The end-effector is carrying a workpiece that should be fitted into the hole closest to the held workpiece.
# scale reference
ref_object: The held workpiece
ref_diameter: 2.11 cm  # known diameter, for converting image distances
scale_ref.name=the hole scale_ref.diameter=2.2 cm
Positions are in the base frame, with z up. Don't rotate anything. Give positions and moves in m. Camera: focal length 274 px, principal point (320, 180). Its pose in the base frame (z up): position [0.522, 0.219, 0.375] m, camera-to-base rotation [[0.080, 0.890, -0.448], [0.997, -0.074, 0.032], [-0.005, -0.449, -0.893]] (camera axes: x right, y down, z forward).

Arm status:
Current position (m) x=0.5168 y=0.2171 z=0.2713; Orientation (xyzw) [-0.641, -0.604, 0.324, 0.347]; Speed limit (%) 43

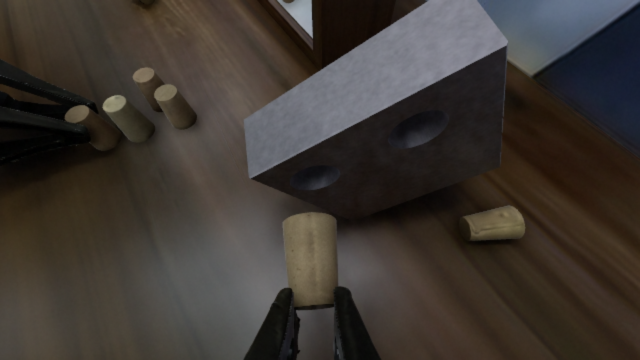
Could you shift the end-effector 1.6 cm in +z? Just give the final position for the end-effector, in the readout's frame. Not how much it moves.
x=0.5168 y=0.2171 z=0.2873
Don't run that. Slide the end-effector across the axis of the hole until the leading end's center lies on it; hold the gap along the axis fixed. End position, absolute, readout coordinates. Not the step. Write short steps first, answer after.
Now at x=0.5168 y=0.2171 z=0.2713
Move by x=-0.0007 y=0.0059 z=-0.0017
x: 0.5168 - 0.0007 = 0.5161
y: 0.2171 + 0.0059 = 0.2230
z: 0.2713 - 0.0017 = 0.2696
So: x=0.5161 y=0.2230 z=0.2696
